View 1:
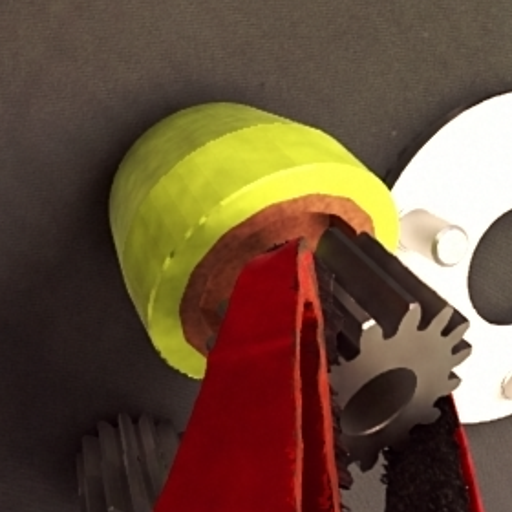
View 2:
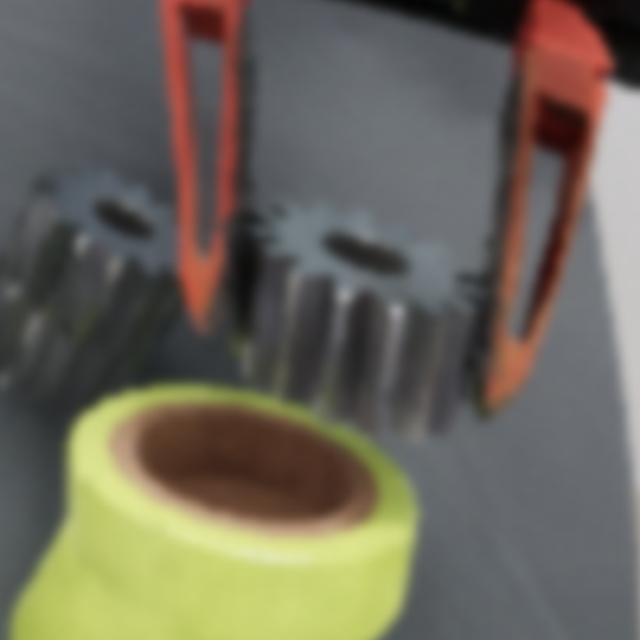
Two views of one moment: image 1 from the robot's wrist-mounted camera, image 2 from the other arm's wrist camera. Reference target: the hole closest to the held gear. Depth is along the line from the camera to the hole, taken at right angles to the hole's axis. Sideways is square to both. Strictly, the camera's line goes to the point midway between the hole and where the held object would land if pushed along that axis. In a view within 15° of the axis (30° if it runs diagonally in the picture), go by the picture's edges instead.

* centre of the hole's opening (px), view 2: (244, 464)
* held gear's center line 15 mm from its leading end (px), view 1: (347, 366)
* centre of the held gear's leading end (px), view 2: (346, 378)
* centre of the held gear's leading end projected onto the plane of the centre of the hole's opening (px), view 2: (334, 493)
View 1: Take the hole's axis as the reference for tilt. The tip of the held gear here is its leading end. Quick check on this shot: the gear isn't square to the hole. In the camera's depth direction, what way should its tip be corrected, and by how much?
Toward the camera, 5°
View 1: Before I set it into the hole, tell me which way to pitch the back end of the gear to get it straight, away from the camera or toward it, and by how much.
Away from the camera by 5°
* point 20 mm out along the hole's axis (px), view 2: (249, 369)
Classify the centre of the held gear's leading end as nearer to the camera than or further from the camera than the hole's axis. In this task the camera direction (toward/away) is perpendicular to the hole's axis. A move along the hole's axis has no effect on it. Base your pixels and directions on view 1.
nearer
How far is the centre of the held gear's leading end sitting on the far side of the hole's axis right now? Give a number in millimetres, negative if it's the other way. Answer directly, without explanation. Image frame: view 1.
-18.0
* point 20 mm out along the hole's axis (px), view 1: (327, 342)
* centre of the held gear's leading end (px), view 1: (306, 318)
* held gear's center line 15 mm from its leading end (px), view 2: (358, 305)
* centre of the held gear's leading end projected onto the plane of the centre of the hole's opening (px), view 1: (252, 246)
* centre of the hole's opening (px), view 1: (284, 286)
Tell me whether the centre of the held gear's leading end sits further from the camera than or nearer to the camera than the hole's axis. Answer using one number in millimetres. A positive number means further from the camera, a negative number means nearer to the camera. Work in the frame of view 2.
-3.3
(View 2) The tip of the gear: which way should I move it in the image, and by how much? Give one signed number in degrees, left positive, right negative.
-4°
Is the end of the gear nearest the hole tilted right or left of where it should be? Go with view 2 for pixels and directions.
left
